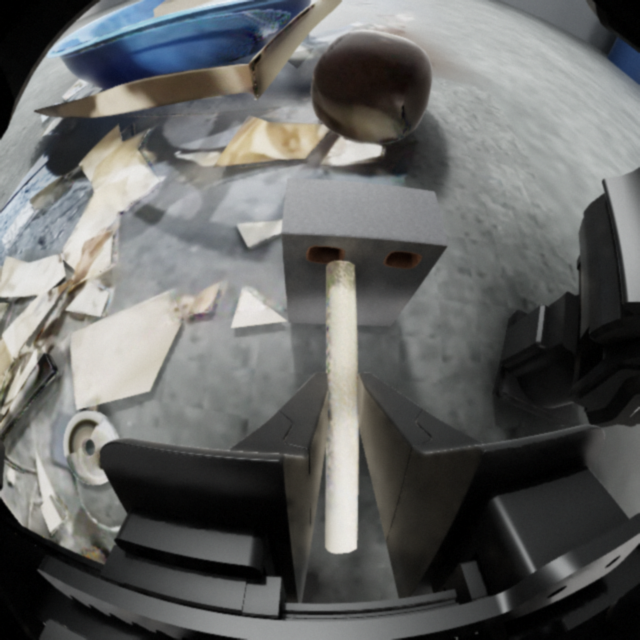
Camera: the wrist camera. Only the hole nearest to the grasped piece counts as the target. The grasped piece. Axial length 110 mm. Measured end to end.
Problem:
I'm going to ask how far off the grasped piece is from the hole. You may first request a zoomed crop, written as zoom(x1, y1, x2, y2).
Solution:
zoom(250, 240, 390, 380)
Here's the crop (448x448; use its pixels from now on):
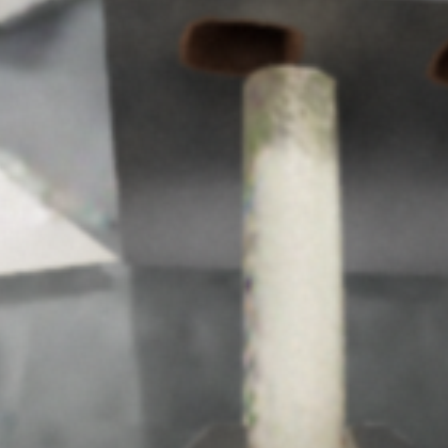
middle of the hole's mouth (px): [241, 48]
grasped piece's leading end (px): [288, 78]
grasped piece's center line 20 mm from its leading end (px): [291, 230]
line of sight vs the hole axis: 56°
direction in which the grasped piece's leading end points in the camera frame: [0.00, -0.96, 0.28]
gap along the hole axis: 3.2 mm
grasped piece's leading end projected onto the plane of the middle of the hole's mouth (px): [287, 56]
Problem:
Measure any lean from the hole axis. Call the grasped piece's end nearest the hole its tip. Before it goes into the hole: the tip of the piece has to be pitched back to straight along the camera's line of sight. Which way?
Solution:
Away from the lens
